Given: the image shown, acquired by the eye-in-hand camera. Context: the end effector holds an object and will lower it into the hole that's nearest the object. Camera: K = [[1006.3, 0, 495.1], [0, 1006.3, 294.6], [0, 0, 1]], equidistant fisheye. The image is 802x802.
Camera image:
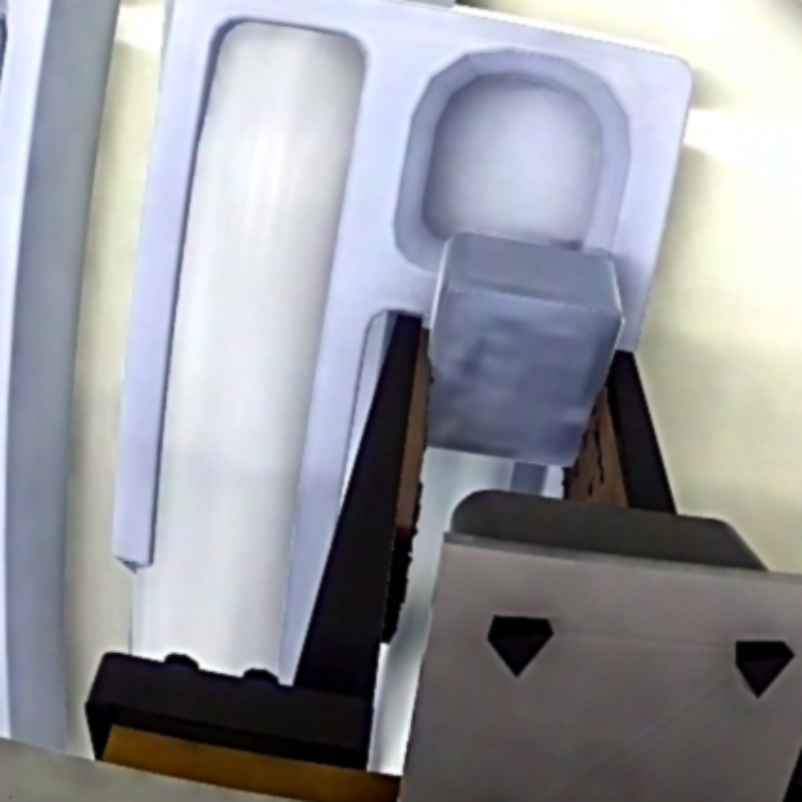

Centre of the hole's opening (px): [514, 181]
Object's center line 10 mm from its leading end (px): [514, 356]
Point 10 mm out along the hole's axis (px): [514, 187]
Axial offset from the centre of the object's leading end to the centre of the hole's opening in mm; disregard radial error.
Unclear when looking along the axis: probably 5 to 23 mm. A side view would settle it.
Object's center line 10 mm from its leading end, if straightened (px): [514, 335]
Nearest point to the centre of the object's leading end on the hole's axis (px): [514, 185]
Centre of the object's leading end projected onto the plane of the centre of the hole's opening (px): [513, 312]
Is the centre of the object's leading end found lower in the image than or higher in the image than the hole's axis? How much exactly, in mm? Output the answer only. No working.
22.6 mm lower
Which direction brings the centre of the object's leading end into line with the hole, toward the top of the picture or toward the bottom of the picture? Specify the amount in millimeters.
22.6 mm up
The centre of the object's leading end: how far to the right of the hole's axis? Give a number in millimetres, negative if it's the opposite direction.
0.0
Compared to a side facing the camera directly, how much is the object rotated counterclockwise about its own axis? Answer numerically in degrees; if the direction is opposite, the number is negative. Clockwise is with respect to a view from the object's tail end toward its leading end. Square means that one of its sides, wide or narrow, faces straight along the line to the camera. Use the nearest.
-12
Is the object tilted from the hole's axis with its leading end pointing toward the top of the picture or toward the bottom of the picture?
Up
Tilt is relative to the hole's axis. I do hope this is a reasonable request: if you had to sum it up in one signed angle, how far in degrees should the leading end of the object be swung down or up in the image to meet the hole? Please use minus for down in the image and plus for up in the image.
-20°
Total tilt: 20 degrees
